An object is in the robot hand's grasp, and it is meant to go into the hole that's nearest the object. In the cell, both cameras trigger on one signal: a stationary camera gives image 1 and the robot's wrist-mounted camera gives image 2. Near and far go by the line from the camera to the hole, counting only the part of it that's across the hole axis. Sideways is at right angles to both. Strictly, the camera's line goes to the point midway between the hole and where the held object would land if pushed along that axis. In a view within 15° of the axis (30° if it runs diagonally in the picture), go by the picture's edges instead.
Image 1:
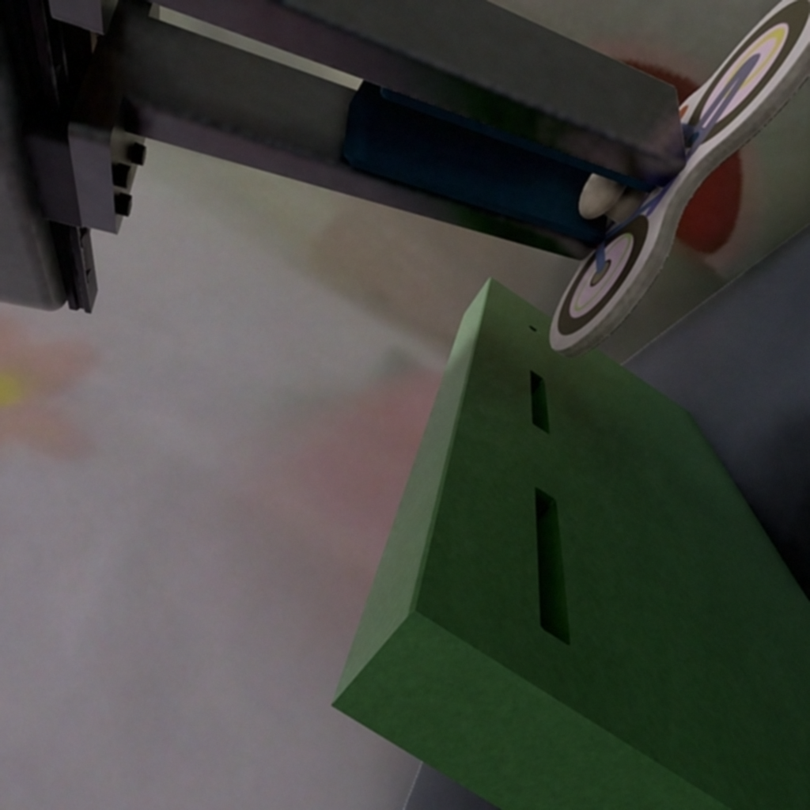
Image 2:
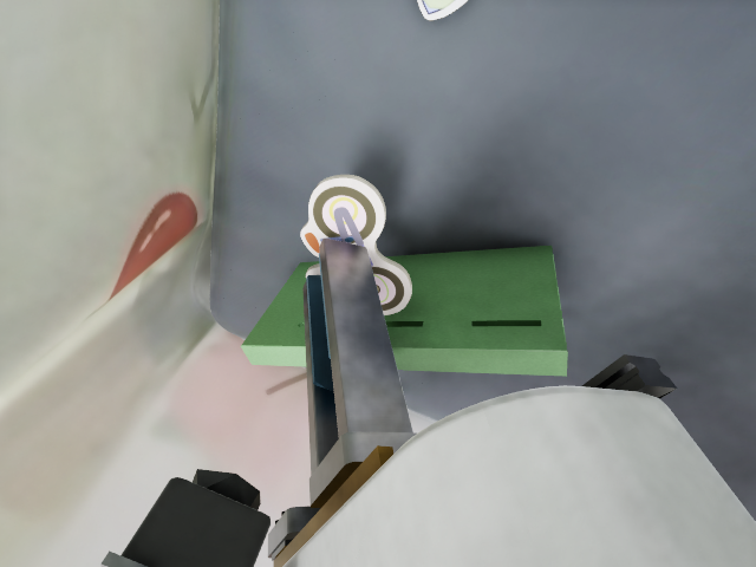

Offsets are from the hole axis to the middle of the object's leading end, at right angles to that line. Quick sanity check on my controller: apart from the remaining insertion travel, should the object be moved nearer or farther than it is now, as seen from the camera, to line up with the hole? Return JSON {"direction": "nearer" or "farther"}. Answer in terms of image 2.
{"direction": "farther"}
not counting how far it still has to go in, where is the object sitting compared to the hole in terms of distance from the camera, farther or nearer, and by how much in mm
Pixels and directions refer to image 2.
nearer, 3 mm
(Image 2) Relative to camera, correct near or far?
Far
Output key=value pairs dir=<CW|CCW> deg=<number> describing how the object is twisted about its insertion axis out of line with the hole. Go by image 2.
dir=CCW deg=6
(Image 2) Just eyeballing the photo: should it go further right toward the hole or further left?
It should go further right.
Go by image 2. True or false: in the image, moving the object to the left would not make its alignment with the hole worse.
False
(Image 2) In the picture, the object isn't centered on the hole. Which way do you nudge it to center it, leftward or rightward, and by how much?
Rightward, 2 mm
